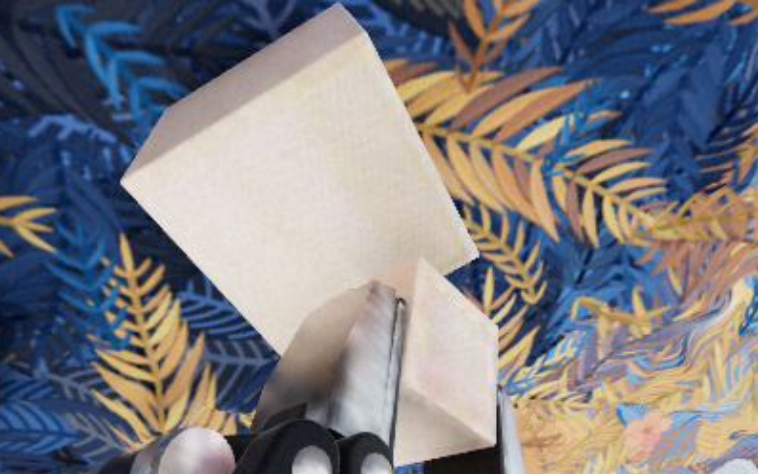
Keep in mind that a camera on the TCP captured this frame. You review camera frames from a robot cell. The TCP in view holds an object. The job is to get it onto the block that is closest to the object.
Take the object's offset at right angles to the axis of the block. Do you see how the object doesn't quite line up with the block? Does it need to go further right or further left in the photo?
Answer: It needs to go further left.

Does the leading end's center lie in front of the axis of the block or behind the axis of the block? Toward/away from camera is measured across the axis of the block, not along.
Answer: Behind

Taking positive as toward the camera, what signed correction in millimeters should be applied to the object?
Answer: +20.5 mm

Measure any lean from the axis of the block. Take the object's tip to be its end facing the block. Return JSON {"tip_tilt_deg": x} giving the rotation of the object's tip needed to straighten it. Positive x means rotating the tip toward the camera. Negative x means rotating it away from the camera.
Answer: {"tip_tilt_deg": -16}

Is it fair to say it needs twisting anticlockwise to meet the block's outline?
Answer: No

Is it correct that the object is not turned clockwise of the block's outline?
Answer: Yes

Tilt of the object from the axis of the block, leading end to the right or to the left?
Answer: Right

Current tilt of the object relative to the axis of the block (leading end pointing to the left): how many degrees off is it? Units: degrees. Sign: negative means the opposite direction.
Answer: -21

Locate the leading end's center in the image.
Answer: (410, 313)

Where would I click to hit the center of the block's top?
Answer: (320, 223)

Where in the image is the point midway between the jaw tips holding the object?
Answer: (418, 351)

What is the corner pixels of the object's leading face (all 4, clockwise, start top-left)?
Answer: (321, 301), (419, 252), (499, 326), (403, 360)

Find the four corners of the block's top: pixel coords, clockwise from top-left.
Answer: (116, 182), (366, 29), (481, 257), (286, 364)

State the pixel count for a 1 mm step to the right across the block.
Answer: 4.3

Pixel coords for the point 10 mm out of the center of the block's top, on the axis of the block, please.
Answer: (323, 243)

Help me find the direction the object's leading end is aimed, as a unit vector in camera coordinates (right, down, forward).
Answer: [0.11, -0.79, 0.61]

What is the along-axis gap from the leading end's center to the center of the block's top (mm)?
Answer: 15.5 mm

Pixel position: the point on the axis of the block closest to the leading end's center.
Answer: (324, 255)

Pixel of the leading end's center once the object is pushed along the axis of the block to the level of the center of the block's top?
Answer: (398, 280)
